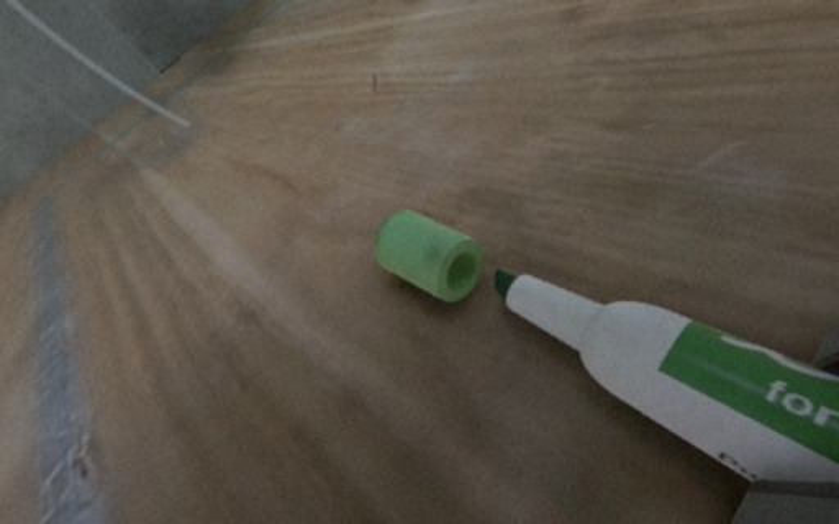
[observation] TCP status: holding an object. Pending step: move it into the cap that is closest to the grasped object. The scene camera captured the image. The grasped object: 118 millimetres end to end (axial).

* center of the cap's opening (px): (461, 271)
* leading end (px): (494, 275)
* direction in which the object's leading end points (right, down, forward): [-0.63, -0.36, 0.69]
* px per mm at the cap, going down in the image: 4.4
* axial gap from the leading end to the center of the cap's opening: 6.6 mm
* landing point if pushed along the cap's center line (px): (472, 264)

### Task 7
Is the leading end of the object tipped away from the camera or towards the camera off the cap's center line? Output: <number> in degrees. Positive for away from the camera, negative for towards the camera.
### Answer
+2

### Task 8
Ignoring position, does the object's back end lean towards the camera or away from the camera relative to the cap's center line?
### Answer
towards

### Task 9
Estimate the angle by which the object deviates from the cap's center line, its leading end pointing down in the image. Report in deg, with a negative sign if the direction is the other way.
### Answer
-1

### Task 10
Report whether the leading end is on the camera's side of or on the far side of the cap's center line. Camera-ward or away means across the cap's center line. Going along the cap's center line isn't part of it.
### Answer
far side

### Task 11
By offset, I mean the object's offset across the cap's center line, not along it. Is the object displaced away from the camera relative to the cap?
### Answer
Yes
